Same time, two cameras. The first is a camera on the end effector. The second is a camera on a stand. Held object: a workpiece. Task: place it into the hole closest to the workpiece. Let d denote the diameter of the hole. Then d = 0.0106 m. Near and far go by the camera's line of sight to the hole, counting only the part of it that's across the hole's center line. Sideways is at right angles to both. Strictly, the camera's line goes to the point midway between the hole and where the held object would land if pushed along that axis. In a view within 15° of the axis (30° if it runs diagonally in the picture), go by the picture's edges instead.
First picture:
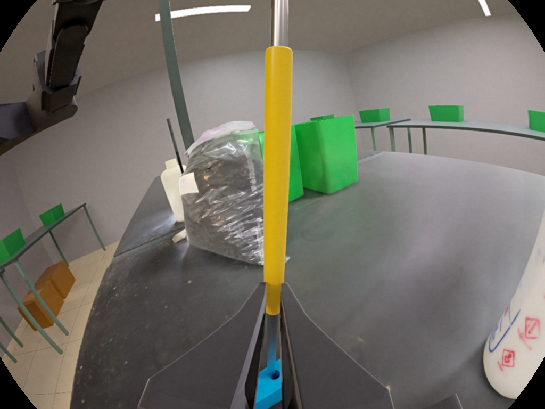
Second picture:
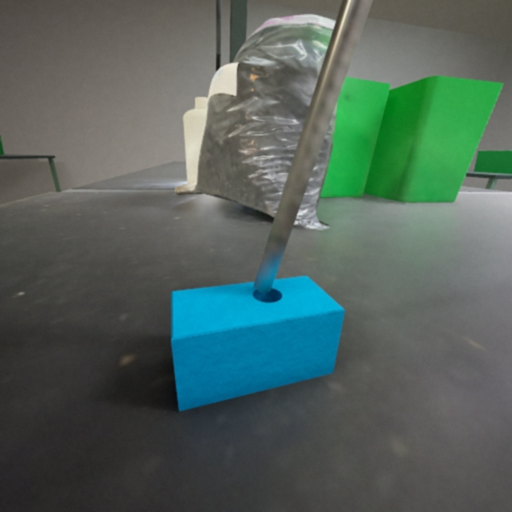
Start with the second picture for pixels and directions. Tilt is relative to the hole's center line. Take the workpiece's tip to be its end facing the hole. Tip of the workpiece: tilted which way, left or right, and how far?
13° to the left
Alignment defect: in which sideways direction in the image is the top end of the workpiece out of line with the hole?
Right
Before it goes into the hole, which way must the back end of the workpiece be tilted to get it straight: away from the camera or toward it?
The back end must be tilted 4° away from the camera.
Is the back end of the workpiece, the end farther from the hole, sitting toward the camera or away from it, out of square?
Toward the camera
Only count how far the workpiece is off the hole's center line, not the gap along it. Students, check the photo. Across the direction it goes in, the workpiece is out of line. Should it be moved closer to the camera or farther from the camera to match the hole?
Closer
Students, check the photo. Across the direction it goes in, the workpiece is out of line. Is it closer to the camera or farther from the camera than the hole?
Farther
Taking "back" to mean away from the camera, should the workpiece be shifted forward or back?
forward
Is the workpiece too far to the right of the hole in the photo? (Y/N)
N
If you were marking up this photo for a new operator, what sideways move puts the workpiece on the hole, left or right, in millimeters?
Right, 2.1 mm
